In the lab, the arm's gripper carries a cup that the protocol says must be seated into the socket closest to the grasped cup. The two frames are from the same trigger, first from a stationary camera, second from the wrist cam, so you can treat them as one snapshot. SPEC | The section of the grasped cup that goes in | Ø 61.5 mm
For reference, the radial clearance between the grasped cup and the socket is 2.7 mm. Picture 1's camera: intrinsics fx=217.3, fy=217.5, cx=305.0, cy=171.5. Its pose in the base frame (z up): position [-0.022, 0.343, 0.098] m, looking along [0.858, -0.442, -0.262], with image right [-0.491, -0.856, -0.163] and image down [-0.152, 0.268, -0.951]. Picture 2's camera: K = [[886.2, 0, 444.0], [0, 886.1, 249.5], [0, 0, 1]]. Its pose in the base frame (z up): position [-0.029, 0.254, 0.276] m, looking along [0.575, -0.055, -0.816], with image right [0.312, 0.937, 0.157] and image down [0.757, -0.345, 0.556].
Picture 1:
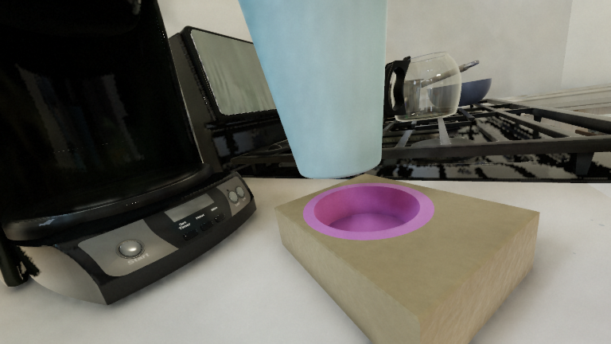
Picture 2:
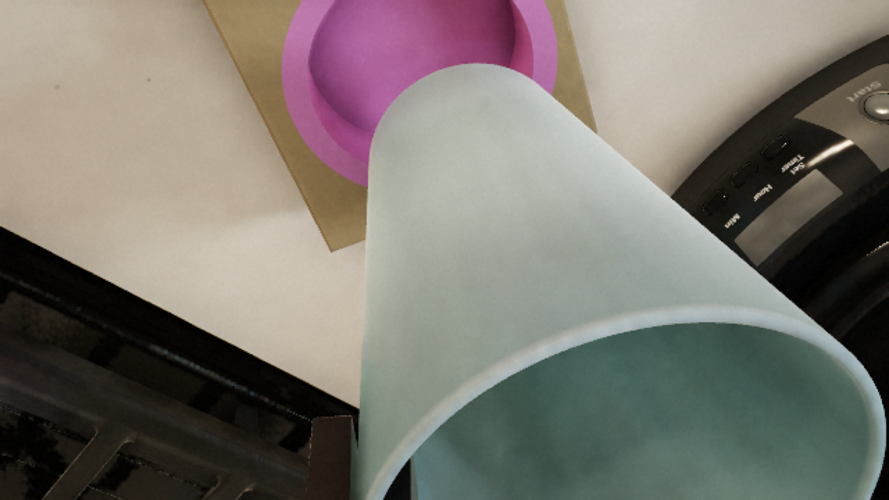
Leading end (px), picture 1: (339, 166)
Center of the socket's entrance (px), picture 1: (363, 204)
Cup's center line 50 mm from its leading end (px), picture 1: (327, 90)
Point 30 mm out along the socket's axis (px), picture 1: (358, 160)
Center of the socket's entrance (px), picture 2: (422, 74)
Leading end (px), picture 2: (466, 153)
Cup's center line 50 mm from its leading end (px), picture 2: (509, 253)
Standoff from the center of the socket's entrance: 25.3 mm
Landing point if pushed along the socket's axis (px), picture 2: (451, 114)
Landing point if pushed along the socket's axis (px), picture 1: (343, 200)
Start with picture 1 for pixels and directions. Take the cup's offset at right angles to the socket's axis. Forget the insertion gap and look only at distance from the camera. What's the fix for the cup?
Move it toward the camera.
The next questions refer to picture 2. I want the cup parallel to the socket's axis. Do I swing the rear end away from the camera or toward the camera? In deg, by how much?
Toward, 1°
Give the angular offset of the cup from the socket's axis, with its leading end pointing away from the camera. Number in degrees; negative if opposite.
-1
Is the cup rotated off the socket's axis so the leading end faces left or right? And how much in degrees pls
Left, 1°
